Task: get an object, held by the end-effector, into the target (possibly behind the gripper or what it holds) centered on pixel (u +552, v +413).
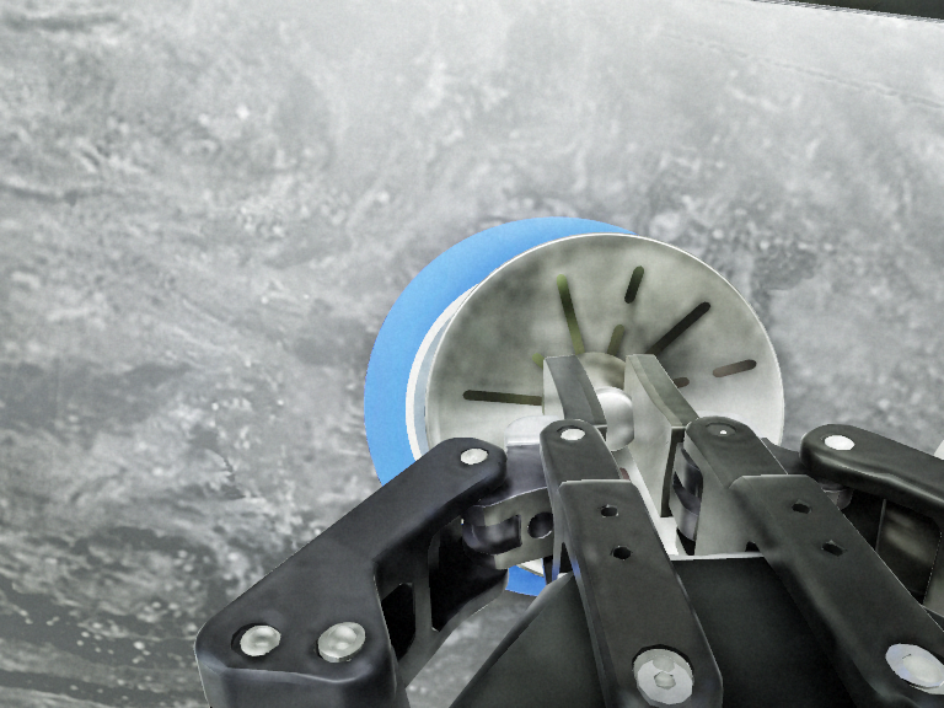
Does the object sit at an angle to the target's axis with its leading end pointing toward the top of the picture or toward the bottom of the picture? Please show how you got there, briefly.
Leading end at (591, 403)
20 mm back along its center line: (604, 414)
If it were straight, that would be at (597, 419)
The difference has a component of 5.6 px toward the top of the picture
At about 4.2 px/mm, that's 5.6 / 4.2 = 1.3 mm
Its tail end leans asin(1.3 / 20) = 4° that way, so its leading end points toward the bottom of the picture
Answer: Down
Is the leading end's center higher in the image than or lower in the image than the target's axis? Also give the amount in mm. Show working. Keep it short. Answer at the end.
Leading end at (591, 403), target at (552, 413)
Gap along the axis ≈ 4.1 mm
Pushed straight in, it lands at (590, 400)
Its miss has a component of 14.7 px toward the top of the picture
Scale that way ≈ 3.65 px/mm
Offset = 14.7 / 3.65 = 4.0 mm
Answer: Higher, 4.0 mm
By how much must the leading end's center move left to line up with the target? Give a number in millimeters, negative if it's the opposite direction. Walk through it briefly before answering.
Leading end at (591, 403), target at (552, 413)
Gap along the axis ≈ 4.1 mm
Pushed straight in, it lands at (590, 400)
Its miss has a component of 37.7 px right
Scale that way ≈ 3.76 px/mm
Offset = 37.7 / 3.76 = 10.0 mm
Answer: +10.0
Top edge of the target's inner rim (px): (555, 270)
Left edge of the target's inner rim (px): (412, 410)
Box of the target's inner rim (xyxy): [413, 271, 697, 549]
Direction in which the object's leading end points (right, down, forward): [0.02, -0.06, 1.00]
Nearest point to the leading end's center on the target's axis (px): (552, 417)
